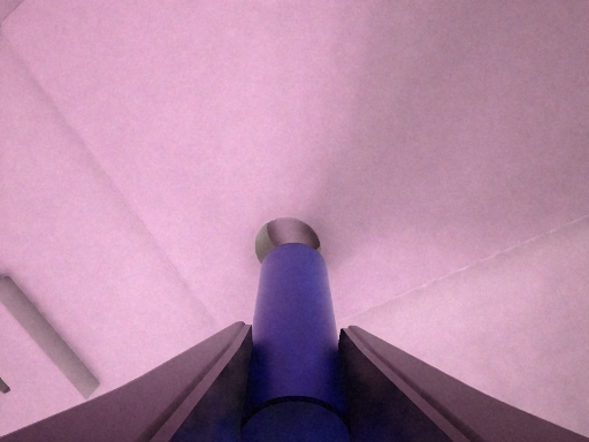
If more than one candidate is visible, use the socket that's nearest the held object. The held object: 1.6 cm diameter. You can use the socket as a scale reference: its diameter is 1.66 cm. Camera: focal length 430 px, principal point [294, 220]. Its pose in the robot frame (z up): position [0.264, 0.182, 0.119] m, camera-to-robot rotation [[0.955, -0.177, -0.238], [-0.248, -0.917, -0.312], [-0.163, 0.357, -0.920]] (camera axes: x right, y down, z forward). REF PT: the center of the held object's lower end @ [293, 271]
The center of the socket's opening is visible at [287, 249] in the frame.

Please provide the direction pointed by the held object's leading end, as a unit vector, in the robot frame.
[-0.16, 0.04, -0.99]
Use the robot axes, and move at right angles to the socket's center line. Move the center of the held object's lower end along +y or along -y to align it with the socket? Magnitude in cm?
+y, 0.31 cm
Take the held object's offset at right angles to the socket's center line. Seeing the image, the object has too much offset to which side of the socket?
The right
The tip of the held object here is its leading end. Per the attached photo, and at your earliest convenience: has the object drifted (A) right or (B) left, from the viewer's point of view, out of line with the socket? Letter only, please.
A
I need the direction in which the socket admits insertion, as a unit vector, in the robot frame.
[0.00, 0.00, -1.00]
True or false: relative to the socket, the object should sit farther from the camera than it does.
False
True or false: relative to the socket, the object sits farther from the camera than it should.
True
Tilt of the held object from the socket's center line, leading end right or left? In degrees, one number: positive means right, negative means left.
-9
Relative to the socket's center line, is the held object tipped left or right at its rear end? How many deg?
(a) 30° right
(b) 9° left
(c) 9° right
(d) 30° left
c
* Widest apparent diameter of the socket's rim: 66 px
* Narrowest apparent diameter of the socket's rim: 59 px
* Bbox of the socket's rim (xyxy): [255, 217, 320, 278]
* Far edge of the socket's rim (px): [277, 276]
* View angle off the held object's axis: 28°
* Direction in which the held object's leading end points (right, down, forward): [-0.01, -0.36, 0.93]
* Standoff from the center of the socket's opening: 0.74 cm
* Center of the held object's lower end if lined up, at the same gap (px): [281, 261]
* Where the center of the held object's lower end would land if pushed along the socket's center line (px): [298, 258]
